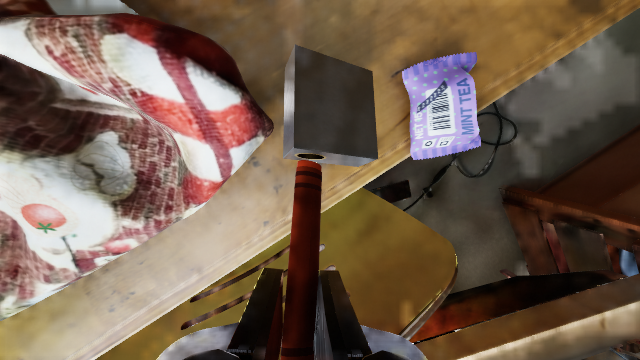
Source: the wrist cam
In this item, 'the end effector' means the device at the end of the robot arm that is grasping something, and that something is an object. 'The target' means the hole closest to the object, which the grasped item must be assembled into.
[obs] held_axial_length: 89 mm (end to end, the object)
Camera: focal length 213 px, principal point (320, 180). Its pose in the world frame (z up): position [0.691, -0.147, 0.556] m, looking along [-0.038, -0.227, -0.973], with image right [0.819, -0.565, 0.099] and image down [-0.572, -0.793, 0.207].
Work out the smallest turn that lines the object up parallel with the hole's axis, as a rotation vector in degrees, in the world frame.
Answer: [10, -5, 3]
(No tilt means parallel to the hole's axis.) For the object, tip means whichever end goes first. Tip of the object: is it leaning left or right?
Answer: Right.
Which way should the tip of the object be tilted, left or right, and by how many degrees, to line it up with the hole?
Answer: Left, 3 degrees
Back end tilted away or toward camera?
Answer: toward
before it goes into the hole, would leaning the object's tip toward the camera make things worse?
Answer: no
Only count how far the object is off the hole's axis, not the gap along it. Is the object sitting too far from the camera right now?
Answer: No
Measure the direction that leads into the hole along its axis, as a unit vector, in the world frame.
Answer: [0.54, 0.74, -0.39]
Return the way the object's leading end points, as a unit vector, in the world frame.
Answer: [0.54, 0.63, -0.56]
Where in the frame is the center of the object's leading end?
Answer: (309, 163)
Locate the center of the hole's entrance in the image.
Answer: (310, 156)
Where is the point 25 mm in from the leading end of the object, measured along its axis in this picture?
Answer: (306, 220)
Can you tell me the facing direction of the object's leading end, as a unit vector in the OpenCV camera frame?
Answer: [0.03, -0.92, 0.38]
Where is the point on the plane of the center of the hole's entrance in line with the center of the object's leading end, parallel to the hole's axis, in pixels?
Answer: (309, 154)
